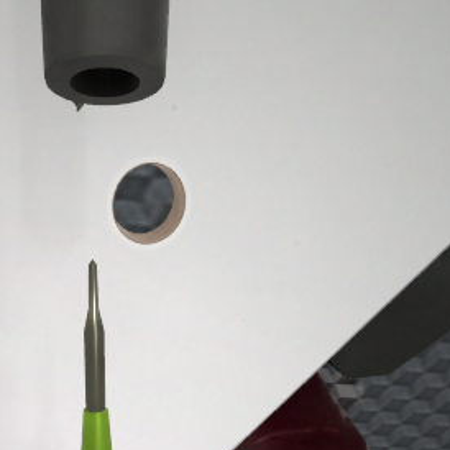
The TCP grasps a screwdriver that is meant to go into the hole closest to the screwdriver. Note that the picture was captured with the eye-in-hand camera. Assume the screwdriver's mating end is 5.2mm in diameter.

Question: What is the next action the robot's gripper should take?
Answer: Tilt the screwdriver's back end 9.3° away from the viewer, pivoting on its leading end. Shift the screwdriver 2 mm to the right and 5 mm away from the viewer. Then slide it straight in.
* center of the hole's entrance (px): (104, 83)
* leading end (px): (92, 258)
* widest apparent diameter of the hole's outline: 70 px
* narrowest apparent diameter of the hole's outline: 30 px
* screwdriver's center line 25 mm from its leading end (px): (95, 404)
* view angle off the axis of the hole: 70.9°
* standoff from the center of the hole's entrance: 25 mm
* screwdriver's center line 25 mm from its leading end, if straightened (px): (93, 396)
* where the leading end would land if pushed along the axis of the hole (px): (90, 70)
